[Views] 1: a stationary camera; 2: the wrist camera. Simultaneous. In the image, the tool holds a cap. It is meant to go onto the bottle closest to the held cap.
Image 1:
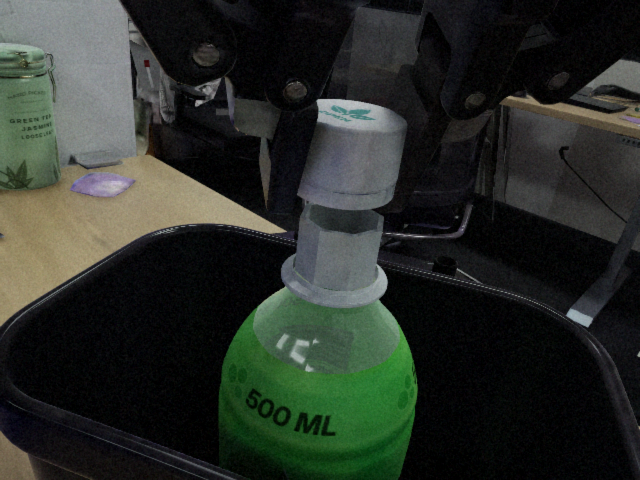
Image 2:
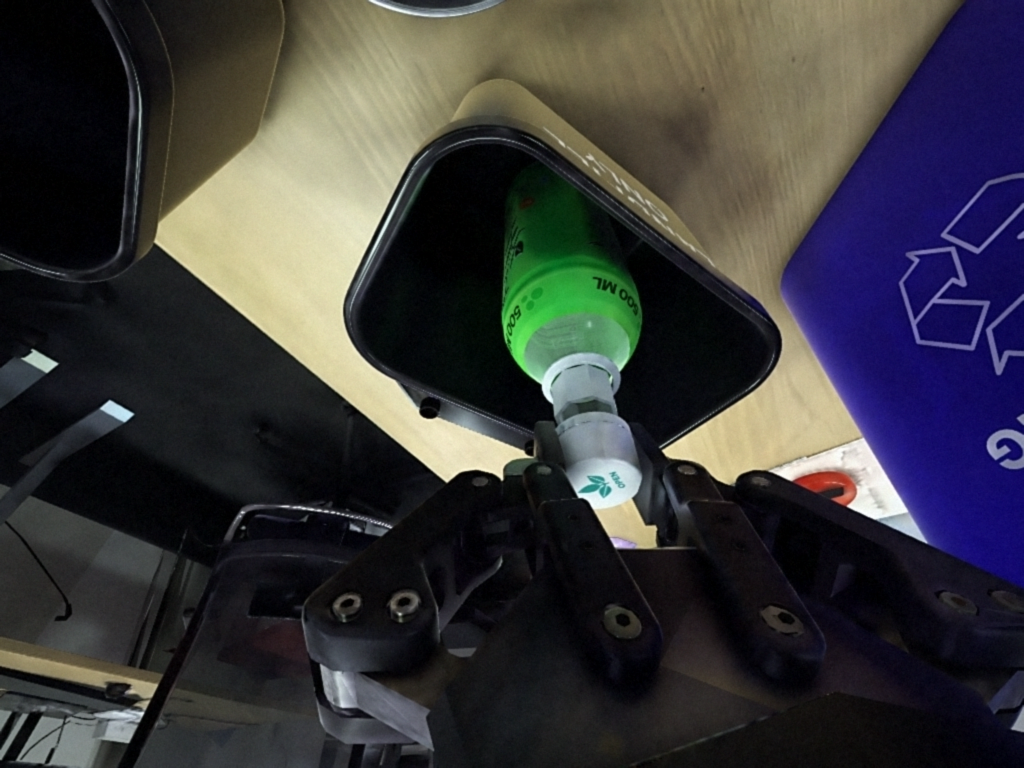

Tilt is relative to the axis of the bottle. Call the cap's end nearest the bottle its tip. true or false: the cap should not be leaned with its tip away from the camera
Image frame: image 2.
true
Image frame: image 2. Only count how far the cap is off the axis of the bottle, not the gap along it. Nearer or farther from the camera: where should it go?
nearer
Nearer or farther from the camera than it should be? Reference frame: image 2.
farther
